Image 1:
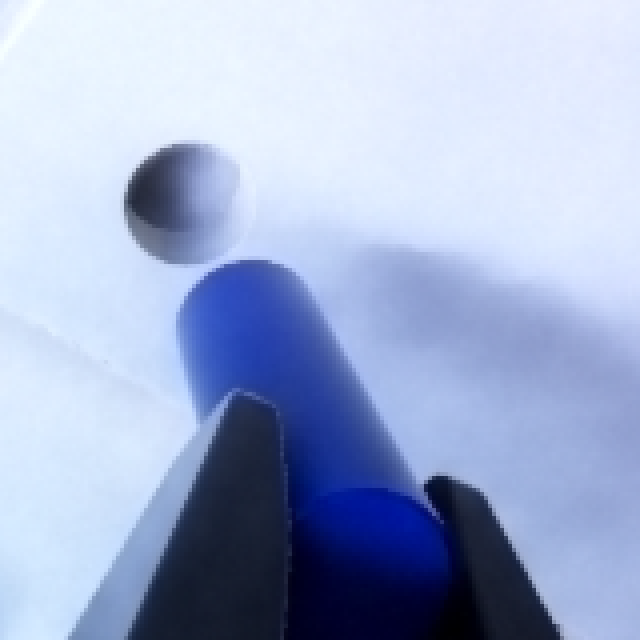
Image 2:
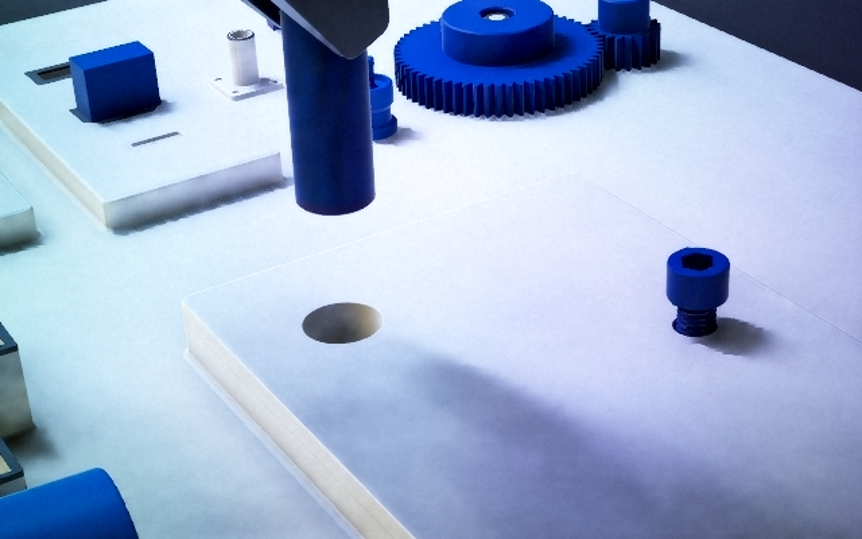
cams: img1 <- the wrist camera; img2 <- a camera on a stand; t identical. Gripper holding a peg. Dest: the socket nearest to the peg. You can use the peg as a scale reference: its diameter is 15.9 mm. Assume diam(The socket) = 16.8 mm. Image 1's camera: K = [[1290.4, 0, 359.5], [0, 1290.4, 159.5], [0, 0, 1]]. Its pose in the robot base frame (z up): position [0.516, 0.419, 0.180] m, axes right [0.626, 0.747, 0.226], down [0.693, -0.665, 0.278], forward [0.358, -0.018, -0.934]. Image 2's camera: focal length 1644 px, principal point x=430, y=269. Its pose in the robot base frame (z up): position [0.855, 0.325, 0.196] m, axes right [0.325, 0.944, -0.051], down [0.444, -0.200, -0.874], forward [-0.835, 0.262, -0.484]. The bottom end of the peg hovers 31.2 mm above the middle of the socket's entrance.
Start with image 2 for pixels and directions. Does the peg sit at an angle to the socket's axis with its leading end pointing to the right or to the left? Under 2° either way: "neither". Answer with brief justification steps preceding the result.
Leading end at x=335, y=198
30 mm back along its center line: x=325, y=57
If it were straight, that would be at x=323, y=57
The difference has a component of 2.3 px to the right
At about 5.29 px/mm, that's 2.3 / 5.29 = 0.4 mm
Its rear end leans asin(0.4 / 30) = 1° that way, so its leading end points to the left
Final answer: neither
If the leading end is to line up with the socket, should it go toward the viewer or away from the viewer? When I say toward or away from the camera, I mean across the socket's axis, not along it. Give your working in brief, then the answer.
Image 2: leading end at x=335, y=198, socket at x=342, y=322
Image 1: leading end at x=247, y=326, socket at x=190, y=204
Let g be the gap along the axis, d the offset away from image 2's camera, and s the offset to the right in image 2
s ≈ 0.8 mm
In image 2 it looks 24.5 mm out along the axis: 0.86 g + 0.51 d = 24.5
In image 1 it looks 14.5 mm out along the axis: 0.33 g - 0.93 d - 0.18 s = 14.5
Solving: g = 31.3 mm, d = -4.7 mm
Final answer: away
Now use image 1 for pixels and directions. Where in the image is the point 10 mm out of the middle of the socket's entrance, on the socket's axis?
x=198, y=230
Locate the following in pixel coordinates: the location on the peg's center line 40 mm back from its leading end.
x=326, y=523
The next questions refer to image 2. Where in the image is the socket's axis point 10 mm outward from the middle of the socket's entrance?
x=338, y=280
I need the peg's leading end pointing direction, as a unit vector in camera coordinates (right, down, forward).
[0.04, 0.87, 0.48]
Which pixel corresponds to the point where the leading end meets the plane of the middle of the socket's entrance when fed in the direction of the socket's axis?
x=347, y=333
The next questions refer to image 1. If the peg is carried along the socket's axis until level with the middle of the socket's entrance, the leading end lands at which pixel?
x=213, y=231
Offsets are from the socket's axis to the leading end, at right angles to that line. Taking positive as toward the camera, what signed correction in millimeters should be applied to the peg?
+4.6 mm
